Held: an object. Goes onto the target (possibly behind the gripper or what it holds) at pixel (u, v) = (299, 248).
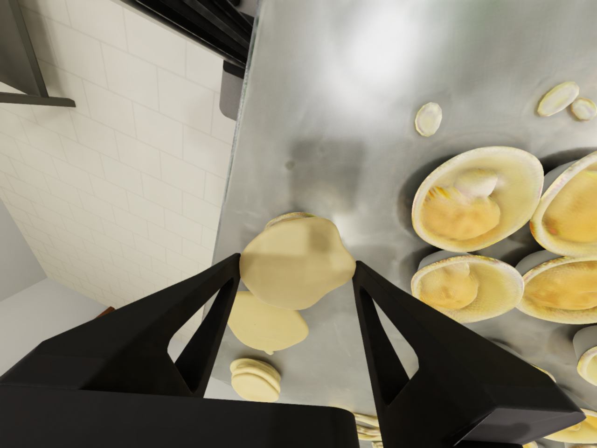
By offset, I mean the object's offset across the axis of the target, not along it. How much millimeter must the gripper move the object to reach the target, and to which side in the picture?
3.3 mm to the left
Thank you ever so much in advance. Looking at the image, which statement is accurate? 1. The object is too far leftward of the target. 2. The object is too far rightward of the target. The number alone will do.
2
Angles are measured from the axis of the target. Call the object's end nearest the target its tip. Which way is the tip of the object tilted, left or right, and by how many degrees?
Left, 11.1 degrees
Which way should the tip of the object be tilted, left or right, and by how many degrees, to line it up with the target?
Right, 11.1 degrees
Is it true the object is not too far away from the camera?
No
